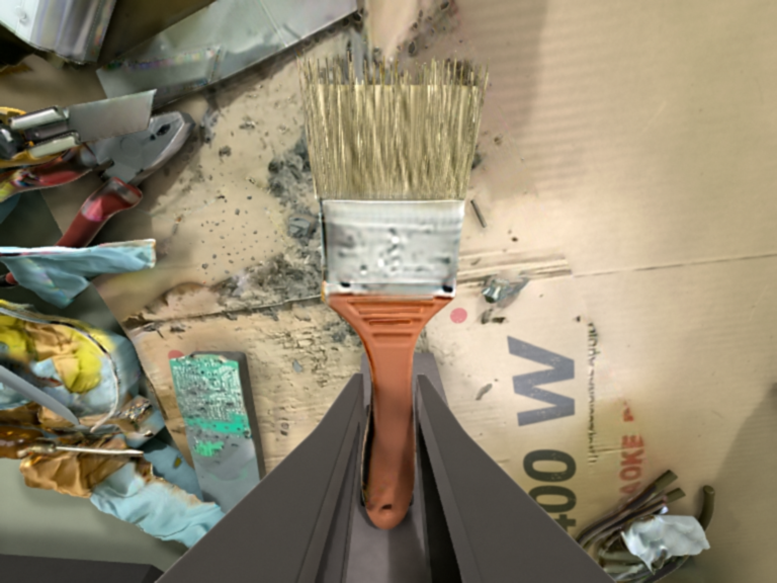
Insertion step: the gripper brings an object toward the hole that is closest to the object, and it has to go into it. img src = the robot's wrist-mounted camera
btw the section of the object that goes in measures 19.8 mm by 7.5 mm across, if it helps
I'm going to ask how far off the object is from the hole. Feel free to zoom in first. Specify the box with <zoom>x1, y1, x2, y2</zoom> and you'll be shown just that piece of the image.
<zoom>300, 343, 540, 583</zoom>
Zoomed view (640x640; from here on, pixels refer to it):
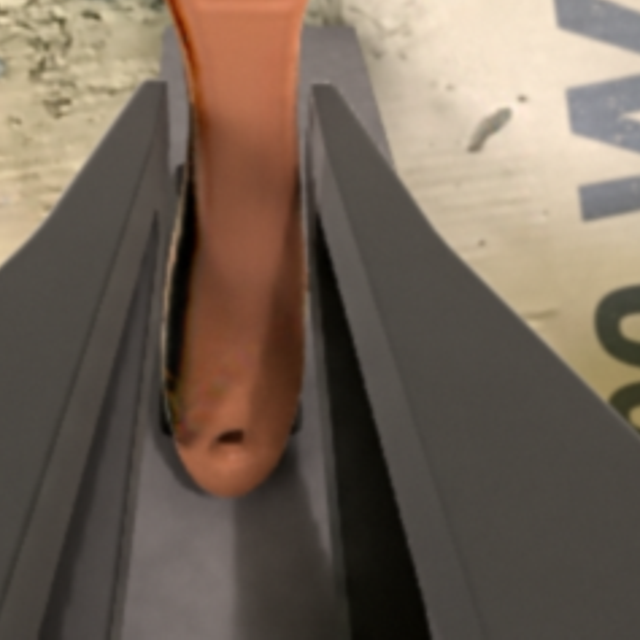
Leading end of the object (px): (230, 477)
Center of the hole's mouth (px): (230, 403)
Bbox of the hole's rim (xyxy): [158, 372, 302, 436]
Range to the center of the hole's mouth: 16.3 cm
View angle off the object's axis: 34 degrees
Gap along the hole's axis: 0.2 mm
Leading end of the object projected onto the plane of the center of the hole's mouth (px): (230, 478)
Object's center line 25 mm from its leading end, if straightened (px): (232, 356)
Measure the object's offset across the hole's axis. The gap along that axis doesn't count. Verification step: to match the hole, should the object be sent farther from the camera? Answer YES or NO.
YES
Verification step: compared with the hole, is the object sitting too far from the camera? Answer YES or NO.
NO
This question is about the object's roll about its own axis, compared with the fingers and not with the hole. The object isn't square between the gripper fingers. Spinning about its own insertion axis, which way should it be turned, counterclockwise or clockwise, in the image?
clockwise
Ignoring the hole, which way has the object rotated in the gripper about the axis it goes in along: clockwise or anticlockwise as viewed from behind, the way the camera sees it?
anticlockwise
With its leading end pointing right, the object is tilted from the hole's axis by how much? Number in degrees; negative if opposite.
0
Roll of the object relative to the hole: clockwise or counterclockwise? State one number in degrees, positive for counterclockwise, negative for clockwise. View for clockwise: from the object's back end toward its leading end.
5
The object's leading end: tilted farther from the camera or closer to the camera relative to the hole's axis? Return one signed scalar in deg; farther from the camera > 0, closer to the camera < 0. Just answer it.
-1
